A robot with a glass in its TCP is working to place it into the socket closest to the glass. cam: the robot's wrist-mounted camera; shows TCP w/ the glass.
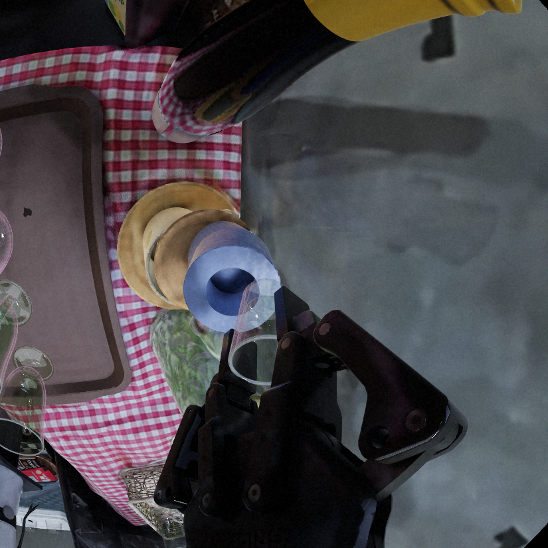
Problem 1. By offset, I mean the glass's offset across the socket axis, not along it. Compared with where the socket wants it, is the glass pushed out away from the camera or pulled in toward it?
Pushed out

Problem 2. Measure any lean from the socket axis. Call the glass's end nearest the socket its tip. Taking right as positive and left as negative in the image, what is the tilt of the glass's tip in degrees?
7°

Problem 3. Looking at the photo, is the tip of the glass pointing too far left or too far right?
It's pointing too far right.

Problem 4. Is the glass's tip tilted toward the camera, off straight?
Yes.

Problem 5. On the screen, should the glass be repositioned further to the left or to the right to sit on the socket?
It should be repositioned further to the left.

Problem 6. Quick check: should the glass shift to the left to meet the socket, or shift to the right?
It should shift to the left.

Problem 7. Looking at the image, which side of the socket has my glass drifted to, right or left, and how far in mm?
Right, 21.4 mm
